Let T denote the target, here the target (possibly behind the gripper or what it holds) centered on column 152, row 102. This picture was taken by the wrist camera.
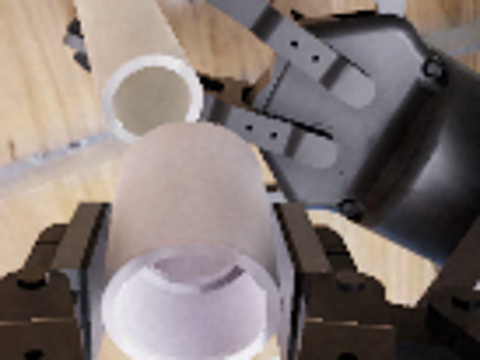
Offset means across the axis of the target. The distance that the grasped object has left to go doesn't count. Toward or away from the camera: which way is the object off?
Away from the camera
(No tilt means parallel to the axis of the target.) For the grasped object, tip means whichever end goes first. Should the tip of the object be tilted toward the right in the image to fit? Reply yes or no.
no
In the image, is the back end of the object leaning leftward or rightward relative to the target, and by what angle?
Leftward, 11°
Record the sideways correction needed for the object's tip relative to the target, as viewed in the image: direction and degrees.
Left, 11°
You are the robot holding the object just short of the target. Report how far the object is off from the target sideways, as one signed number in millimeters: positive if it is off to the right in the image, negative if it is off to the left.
+2 mm
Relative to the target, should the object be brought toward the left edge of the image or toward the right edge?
It should be brought toward the left edge.
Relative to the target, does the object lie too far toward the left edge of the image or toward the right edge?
It lies too far toward the right edge.
